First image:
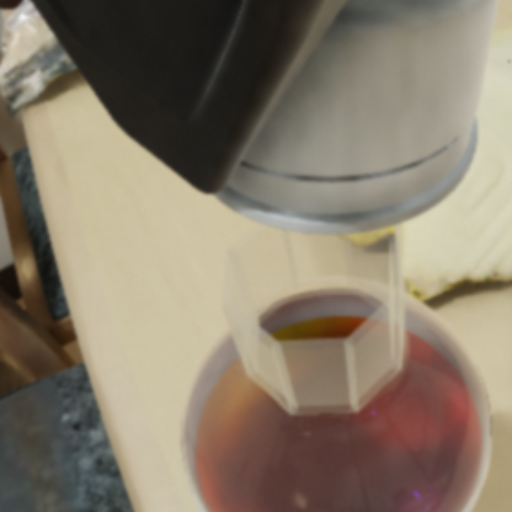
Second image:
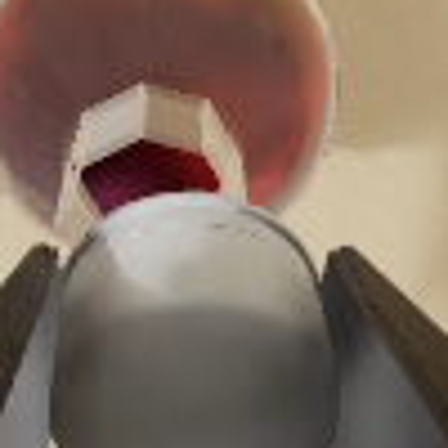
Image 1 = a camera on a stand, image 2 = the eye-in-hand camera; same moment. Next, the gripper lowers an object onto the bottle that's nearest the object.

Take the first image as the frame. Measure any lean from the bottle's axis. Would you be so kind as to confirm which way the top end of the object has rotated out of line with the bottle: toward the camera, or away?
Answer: Toward

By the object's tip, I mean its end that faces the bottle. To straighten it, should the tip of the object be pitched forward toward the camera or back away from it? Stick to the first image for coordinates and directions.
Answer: The tip should be pitched forward toward the camera.

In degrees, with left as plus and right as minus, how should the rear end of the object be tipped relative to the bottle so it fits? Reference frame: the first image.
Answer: +4°

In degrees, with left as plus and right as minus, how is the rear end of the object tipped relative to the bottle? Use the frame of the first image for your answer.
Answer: -4°

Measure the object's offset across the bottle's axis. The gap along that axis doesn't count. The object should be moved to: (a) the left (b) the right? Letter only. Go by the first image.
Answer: a

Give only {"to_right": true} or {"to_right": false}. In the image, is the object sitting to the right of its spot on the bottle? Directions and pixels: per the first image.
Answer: {"to_right": true}

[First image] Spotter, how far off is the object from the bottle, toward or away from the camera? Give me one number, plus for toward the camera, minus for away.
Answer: -2.7 mm

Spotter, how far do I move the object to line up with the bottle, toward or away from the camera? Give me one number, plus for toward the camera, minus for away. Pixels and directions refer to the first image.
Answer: +2.7 mm
